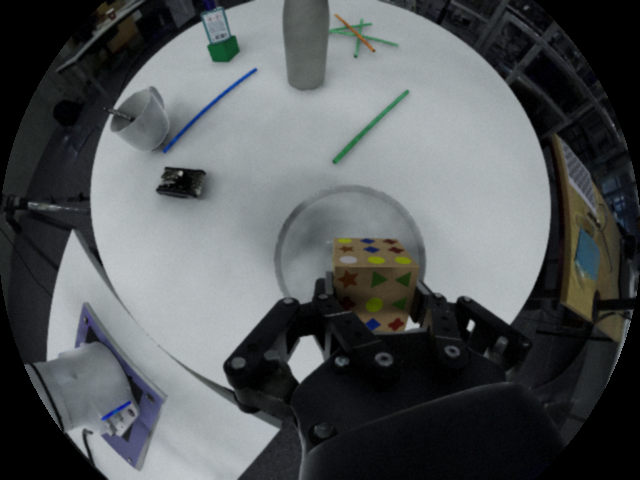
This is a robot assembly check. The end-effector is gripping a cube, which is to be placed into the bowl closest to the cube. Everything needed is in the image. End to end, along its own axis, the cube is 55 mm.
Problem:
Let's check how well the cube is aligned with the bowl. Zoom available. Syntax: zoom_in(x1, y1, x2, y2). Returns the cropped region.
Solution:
zoom_in(200, 170, 510, 480)
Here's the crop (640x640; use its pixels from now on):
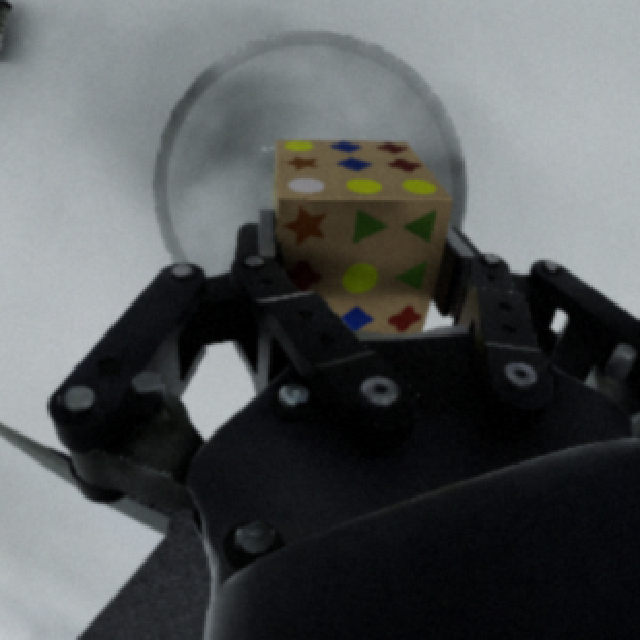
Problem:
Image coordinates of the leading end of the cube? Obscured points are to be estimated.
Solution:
(336, 200)
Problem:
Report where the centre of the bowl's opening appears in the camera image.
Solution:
(319, 185)
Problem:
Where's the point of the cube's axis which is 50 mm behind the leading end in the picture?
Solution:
(357, 267)
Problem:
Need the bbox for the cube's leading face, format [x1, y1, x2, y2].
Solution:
[271, 138, 404, 254]
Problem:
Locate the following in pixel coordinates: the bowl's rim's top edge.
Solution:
(314, 36)
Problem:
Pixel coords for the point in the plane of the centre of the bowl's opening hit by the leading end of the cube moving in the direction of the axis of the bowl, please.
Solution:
(326, 203)
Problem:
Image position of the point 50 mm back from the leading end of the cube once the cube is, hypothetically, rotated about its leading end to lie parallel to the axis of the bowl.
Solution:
(373, 191)
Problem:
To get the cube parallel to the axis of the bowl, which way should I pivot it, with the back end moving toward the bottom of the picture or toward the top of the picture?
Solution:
Up
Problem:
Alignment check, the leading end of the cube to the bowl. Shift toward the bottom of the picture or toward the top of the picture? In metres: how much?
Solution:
Up, 0.0083 m
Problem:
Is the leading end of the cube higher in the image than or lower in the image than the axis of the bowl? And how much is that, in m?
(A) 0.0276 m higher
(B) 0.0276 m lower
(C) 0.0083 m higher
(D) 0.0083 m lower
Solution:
D
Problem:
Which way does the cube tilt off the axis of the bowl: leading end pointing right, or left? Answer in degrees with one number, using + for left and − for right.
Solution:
-4.1
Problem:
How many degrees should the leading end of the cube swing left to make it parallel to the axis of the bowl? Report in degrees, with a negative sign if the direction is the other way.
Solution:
4.1
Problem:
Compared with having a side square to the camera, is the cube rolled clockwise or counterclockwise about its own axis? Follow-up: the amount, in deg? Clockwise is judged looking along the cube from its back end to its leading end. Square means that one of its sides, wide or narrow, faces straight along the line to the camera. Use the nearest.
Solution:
Clockwise, 20.5 deg
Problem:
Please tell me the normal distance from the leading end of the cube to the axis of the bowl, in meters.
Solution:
0.0089 m
